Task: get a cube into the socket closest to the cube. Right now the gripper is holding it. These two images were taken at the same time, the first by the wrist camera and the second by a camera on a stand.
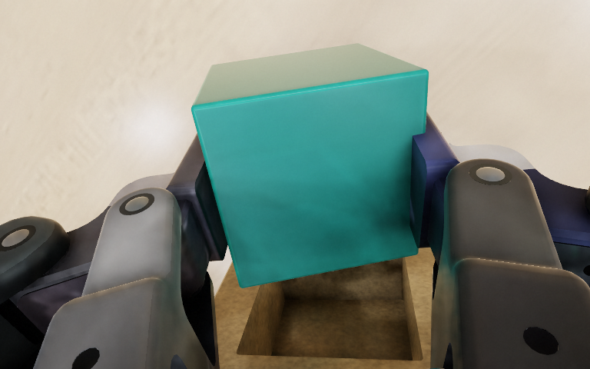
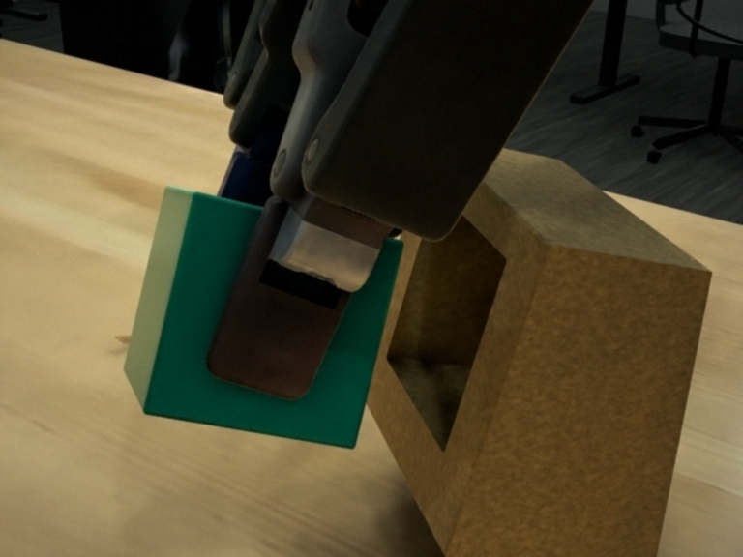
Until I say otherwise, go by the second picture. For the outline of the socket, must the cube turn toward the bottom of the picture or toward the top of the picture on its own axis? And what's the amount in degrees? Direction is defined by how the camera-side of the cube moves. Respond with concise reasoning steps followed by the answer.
Across its leading end, its midline runs from (327, 426) to (373, 233)
Matched to the socket, that would run from (320, 415) to (381, 239)
So it's rolled about 16° toward the top of the picture
=> 16° down

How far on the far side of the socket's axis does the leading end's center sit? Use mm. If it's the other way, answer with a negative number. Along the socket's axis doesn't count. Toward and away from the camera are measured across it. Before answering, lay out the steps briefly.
The second picture: leading end at (350, 329), socket at (439, 314)
The first picture: leading end at (314, 221), socket at (331, 290)
Let g be the gap along the axis, d the offset away from the second picture's camera, and s the offset downward in the second picture
s ≈ 6.3 mm
In the second picture it looks 19.5 mm out along the axis: 0.92 g + 0.4 d - 0.01 s = 19.5
In the first picture it looks -2.0 mm across the axis (right is positive): 0.97 d - 0.23 s = -2.0
Solving: g = 21.5 mm, d = -0.6 mm
=> -0.6

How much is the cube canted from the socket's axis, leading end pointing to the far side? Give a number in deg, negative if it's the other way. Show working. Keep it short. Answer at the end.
Leading end at (350, 329)
30 mm back along its center line: (221, 303)
If it were straight, that would be at (220, 312)
The difference has a component of 0.5 px to the far side
At about 0.99 px/mm, that's 0.5 / 0.99 = 0.5 mm
Its back end leans asin(0.5 / 30) = 1° that way, so its leading end points to the near side
=> -1

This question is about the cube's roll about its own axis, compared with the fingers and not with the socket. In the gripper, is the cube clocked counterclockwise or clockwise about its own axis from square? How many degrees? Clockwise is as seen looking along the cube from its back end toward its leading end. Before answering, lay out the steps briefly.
Across its leading end, its midline runs from (327, 426) to (373, 233)
Square in the fingers, that would run from (323, 420) to (378, 236)
So it's rolled about 10° counterclockwise
=> 10° counterclockwise

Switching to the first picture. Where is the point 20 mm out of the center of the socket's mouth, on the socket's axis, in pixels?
(323, 236)

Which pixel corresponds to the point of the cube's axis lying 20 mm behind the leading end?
(307, 160)

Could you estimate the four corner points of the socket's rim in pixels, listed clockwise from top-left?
(274, 246), (402, 242), (424, 362), (235, 354)

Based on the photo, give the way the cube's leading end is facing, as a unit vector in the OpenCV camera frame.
[0.12, 0.87, 0.48]

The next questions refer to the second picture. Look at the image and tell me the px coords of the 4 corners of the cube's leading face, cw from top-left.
(345, 225), (406, 241), (355, 452), (303, 403)

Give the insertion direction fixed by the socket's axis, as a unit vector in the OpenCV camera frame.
[0.93, 0.14, 0.34]

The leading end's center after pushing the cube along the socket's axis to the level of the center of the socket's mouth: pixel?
(437, 341)

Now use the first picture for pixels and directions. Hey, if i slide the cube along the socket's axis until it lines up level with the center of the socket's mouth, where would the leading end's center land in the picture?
(323, 277)

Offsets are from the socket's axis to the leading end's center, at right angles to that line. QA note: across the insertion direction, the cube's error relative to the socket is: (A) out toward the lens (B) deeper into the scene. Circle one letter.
B
